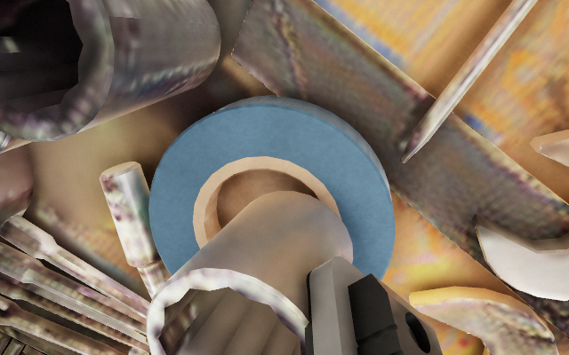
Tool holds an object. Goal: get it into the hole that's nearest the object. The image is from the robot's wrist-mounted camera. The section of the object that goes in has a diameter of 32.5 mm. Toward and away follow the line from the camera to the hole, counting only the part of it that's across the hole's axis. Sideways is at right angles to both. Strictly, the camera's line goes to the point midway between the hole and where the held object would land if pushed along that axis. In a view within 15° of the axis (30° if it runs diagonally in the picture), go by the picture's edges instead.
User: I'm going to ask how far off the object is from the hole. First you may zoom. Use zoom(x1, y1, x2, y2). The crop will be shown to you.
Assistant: zoom(150, 55, 450, 355)
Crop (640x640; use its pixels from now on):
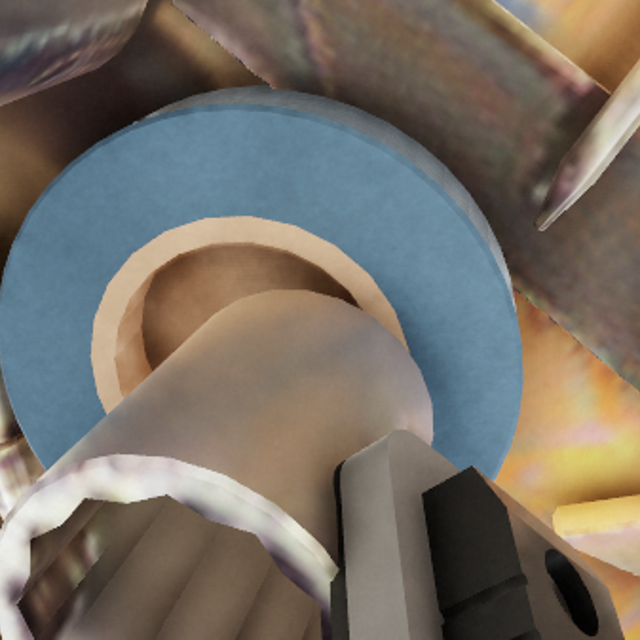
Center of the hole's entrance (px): x=246, y=373
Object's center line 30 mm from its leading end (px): x=214, y=564
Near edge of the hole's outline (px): x=294, y=252
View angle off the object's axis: 32 degrees
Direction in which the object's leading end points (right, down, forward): [0.28, -0.32, 0.91]
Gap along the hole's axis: 3.8 mm
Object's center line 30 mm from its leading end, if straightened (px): x=249, y=567
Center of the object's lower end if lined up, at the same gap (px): x=239, y=386
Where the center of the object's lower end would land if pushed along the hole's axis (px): x=306, y=397
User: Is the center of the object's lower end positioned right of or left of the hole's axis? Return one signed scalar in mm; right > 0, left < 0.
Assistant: +8.2
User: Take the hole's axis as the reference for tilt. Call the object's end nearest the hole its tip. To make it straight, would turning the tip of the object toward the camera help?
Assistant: No
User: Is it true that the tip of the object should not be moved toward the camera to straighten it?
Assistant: Yes
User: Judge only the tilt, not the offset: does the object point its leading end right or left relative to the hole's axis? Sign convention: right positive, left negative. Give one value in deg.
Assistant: +6
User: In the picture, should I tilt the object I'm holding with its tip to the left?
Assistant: Yes
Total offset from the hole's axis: 8.2 mm
